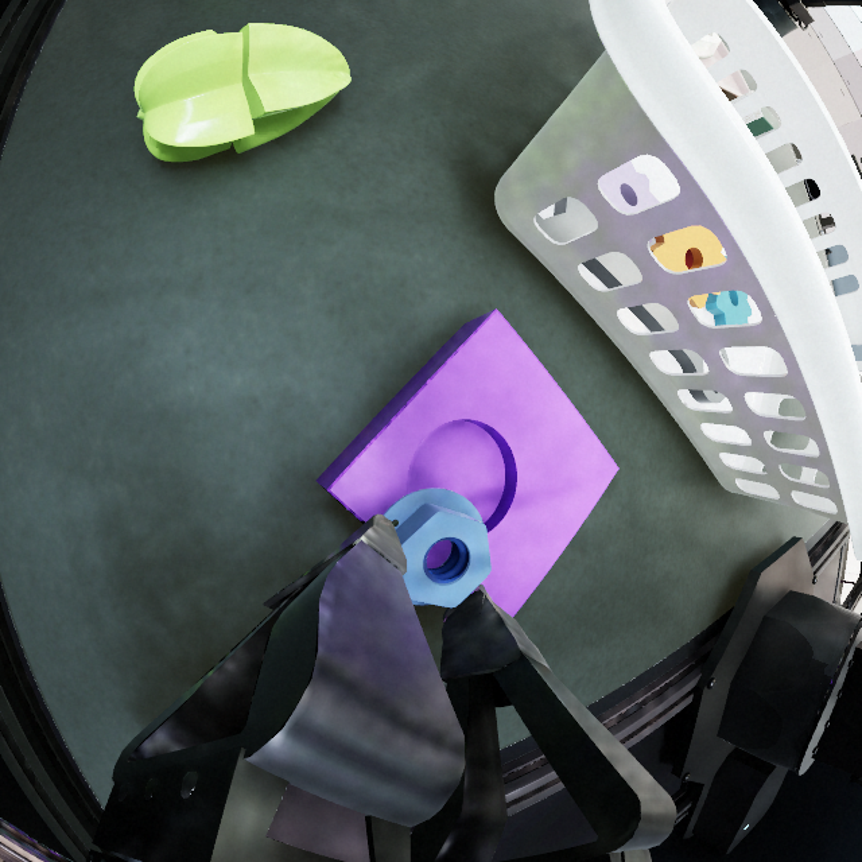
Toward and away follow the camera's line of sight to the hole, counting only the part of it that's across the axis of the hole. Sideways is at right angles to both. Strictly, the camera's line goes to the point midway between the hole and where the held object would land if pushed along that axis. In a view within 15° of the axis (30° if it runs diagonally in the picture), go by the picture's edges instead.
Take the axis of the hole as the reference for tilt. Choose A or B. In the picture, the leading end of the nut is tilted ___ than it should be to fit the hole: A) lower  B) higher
B
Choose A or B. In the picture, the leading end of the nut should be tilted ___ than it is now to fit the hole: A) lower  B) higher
A
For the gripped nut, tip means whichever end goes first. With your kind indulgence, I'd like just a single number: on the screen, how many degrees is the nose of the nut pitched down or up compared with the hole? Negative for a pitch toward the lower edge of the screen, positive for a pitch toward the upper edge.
+3°
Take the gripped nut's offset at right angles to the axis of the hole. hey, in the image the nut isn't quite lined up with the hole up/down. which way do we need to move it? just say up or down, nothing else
up
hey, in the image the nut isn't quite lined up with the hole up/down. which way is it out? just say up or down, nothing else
down
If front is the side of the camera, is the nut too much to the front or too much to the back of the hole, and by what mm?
Too much to the front, 9.3 mm.
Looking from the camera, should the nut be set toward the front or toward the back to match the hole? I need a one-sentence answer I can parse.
It should be set toward the back.
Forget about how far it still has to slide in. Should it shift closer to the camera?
No
